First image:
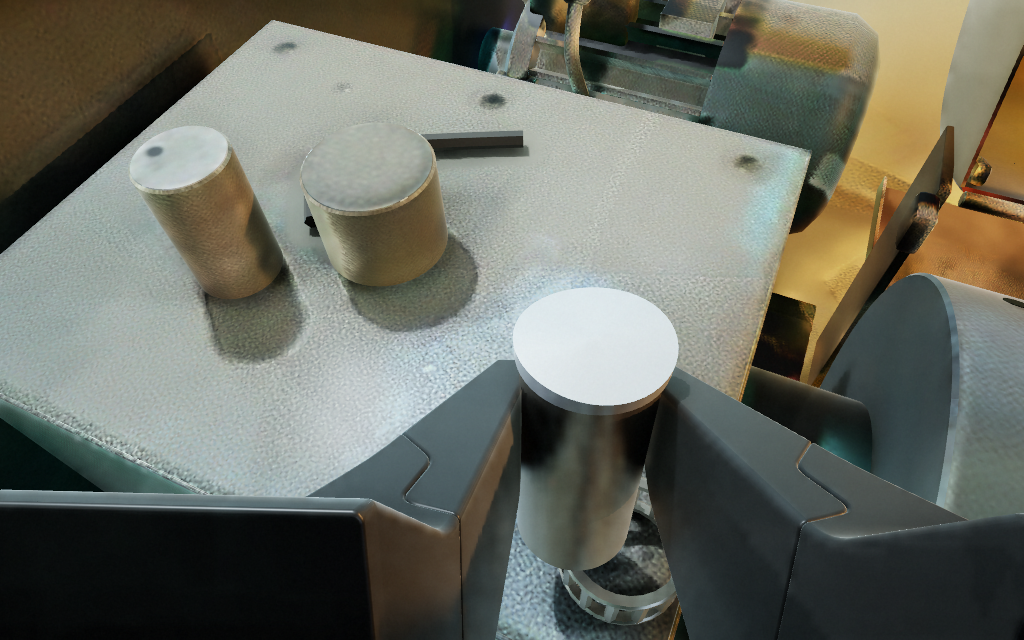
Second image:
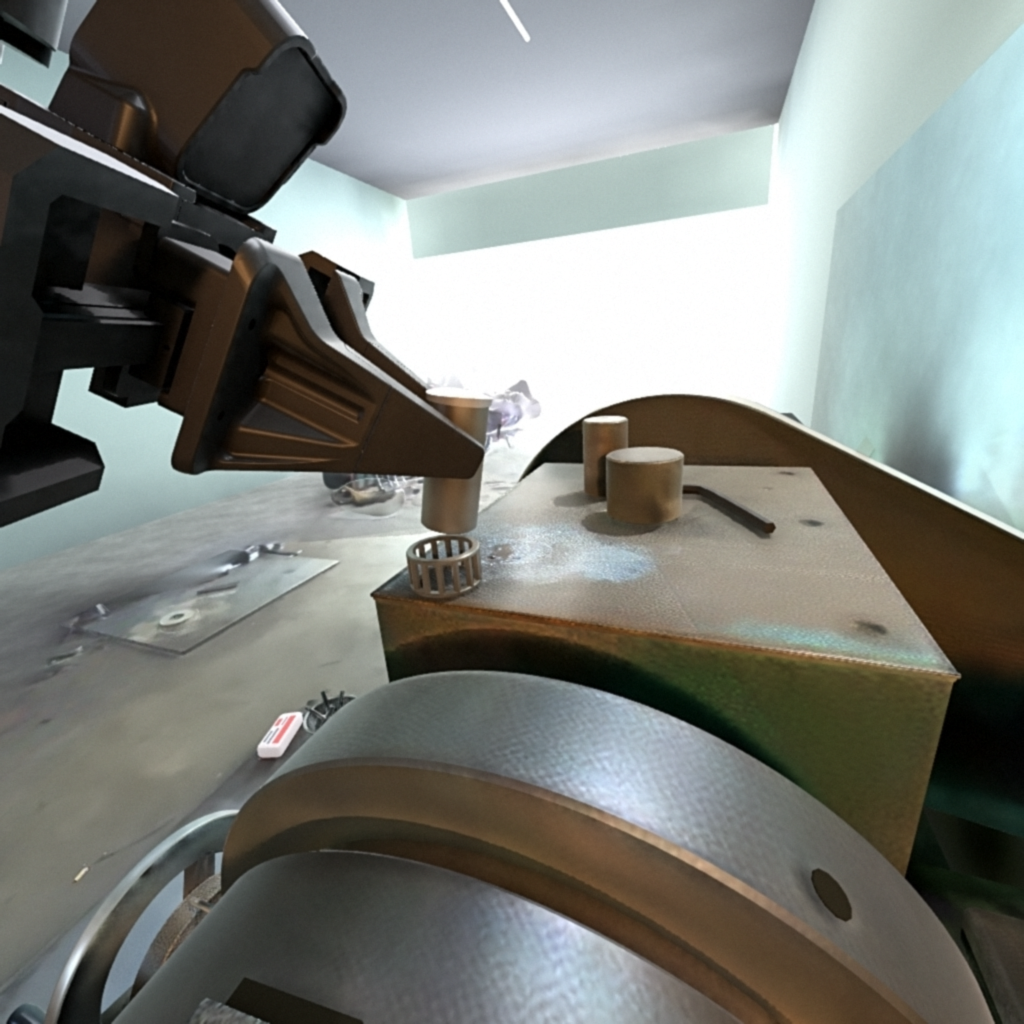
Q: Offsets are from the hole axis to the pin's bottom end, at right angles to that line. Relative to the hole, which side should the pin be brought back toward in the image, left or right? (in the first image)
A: Right
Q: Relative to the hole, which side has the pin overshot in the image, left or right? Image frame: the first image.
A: Left
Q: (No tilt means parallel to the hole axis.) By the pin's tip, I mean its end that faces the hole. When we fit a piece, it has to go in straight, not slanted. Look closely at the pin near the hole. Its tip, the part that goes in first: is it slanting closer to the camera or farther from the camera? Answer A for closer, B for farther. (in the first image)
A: A
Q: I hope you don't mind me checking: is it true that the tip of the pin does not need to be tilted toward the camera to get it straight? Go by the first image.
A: Yes
